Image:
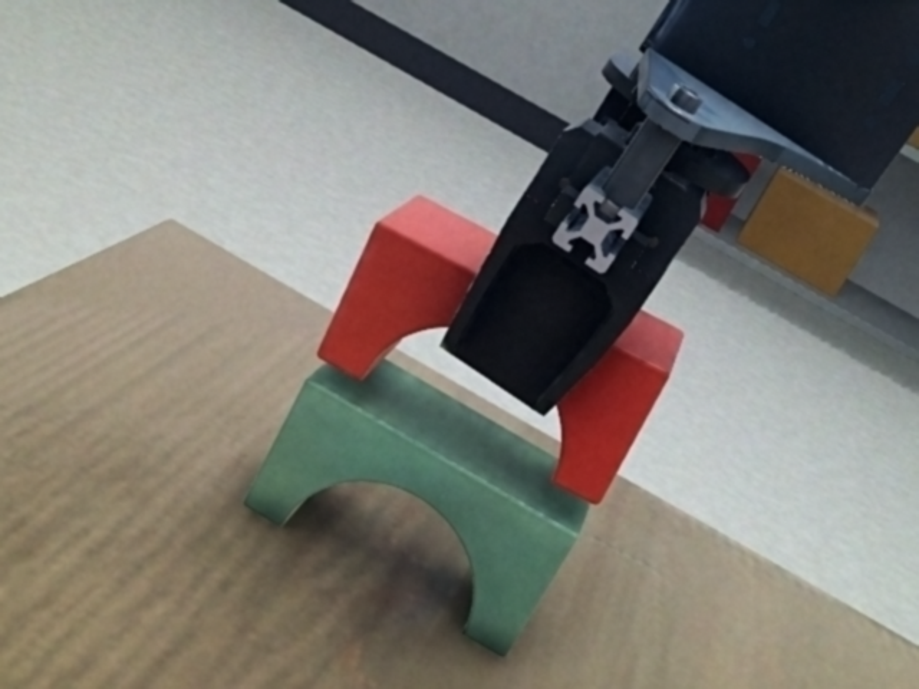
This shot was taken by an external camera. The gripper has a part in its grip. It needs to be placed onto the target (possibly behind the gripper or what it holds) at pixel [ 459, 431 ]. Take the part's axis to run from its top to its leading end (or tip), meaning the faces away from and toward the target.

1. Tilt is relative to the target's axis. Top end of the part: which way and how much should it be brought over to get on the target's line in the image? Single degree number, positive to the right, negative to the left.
2°
